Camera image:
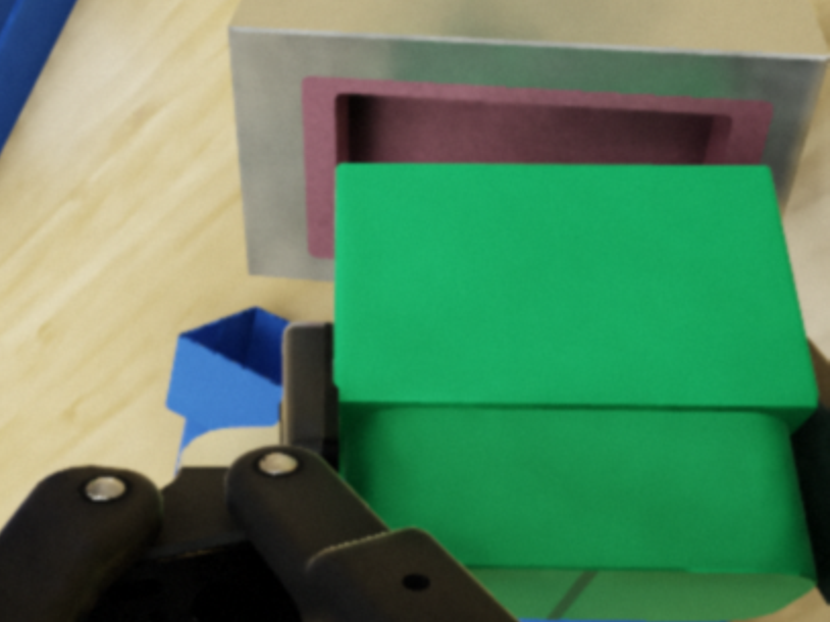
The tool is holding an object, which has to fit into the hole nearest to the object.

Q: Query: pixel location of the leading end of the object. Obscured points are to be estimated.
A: (535, 221)
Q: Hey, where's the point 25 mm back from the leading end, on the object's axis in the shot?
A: (548, 366)
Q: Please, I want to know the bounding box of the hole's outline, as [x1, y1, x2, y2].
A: [334, 92, 734, 275]
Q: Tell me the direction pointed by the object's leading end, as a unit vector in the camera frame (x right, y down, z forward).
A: [0.02, -0.88, 0.47]
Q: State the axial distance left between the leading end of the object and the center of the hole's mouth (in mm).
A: 16.2
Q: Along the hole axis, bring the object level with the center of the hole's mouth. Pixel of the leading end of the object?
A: (537, 165)
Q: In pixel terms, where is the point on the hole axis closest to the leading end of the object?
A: (517, 242)
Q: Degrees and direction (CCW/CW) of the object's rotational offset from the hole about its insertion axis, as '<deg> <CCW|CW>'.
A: 3 CW
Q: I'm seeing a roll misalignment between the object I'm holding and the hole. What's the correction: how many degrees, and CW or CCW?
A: 3° CCW
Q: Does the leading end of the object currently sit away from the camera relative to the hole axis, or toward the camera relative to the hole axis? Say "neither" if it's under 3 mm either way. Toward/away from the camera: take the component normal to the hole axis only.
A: toward
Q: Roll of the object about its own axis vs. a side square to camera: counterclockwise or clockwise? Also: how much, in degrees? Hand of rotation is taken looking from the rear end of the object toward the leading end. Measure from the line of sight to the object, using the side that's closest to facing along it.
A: 12° clockwise
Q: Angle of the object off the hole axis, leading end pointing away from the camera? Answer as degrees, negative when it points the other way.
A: -23
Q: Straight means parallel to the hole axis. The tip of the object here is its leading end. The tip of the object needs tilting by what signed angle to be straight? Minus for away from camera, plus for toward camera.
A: -23°
